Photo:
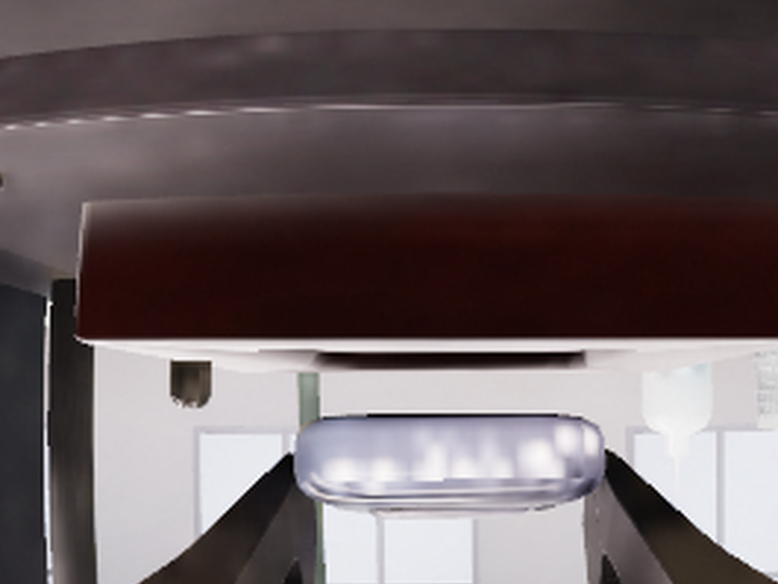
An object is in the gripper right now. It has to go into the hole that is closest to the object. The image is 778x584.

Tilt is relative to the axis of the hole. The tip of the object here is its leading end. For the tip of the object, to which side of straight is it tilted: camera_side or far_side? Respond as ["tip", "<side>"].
["tip", "far_side"]
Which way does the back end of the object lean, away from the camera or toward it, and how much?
Toward the camera, 9 degrees.
